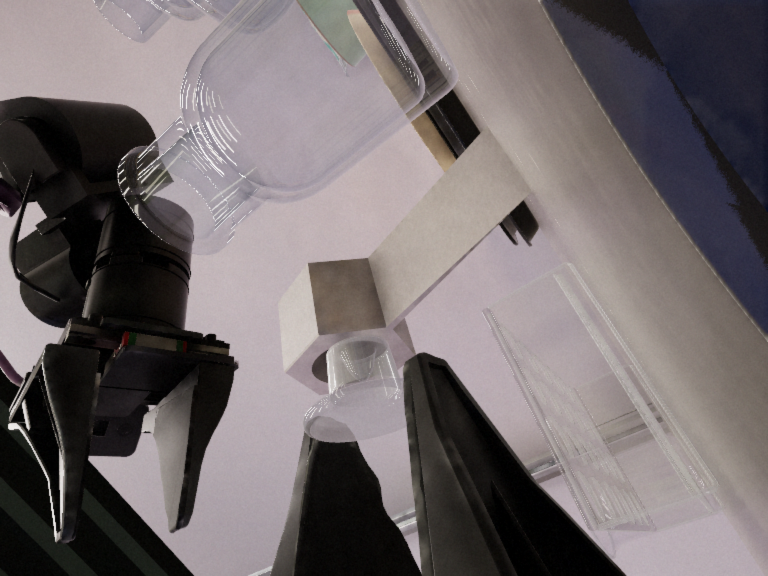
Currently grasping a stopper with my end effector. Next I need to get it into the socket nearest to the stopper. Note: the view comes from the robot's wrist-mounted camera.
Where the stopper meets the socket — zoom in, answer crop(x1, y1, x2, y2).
crop(240, 240, 440, 440)
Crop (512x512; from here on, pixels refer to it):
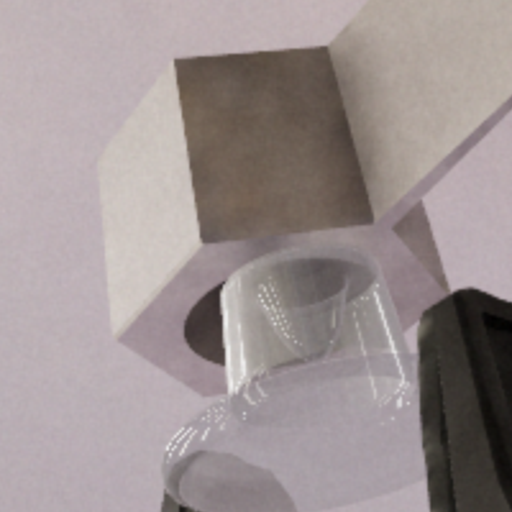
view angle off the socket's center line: 60°
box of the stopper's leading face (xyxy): [220, 241, 380, 321]
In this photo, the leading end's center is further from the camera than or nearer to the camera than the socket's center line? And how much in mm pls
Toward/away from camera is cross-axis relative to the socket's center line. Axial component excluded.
nearer, 12.7 mm
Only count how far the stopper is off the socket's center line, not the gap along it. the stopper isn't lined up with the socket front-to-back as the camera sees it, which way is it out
forward, toward the camera
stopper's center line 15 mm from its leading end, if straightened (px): [324, 393]
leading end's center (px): [301, 283]
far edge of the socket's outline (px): [298, 364]
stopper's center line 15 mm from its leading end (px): [325, 397]
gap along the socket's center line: 3.1 mm
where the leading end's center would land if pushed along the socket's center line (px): [296, 262]
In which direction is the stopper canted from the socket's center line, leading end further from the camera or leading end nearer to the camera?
nearer
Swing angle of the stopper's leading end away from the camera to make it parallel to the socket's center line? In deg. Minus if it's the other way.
+5
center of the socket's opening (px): [287, 317]
